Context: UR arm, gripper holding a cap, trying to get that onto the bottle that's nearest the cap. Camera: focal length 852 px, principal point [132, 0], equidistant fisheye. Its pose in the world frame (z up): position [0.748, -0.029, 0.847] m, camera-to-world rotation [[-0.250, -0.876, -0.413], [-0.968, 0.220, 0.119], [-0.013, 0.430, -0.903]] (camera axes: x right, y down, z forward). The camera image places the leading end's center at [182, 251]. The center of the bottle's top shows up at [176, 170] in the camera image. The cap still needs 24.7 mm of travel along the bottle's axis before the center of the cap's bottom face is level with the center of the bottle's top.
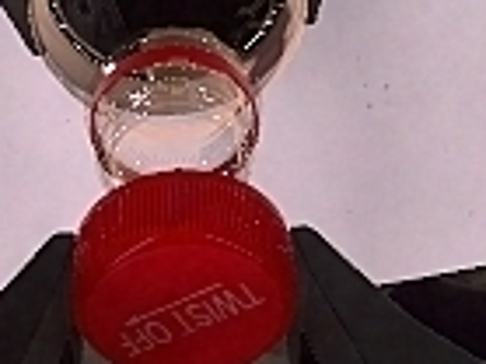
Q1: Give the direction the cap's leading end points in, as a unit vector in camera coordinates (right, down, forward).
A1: [0.02, -0.43, 0.90]
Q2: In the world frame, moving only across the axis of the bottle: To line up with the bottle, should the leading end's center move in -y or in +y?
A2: +y
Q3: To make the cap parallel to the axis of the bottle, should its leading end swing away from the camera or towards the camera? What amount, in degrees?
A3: 0.0°
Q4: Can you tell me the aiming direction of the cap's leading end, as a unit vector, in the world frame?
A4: [0.00, -0.01, -1.00]
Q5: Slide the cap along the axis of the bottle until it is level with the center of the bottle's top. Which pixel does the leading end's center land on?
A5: [177, 149]
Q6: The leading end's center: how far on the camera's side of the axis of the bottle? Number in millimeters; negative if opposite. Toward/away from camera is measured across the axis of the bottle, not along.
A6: 4
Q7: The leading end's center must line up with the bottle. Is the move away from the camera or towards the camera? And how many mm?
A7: away, 4 mm
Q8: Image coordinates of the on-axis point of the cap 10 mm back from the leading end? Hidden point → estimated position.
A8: [184, 302]
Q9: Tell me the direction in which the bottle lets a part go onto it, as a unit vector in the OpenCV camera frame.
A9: [0.01, -0.43, 0.90]
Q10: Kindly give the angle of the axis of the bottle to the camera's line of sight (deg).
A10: 37.0°
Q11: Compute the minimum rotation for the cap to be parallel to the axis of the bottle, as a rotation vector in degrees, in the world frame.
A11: [1, 0, 0]
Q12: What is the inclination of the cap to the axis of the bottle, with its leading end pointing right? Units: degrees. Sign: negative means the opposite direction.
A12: 0.5
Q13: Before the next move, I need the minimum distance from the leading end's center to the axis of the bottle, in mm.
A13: 4 mm
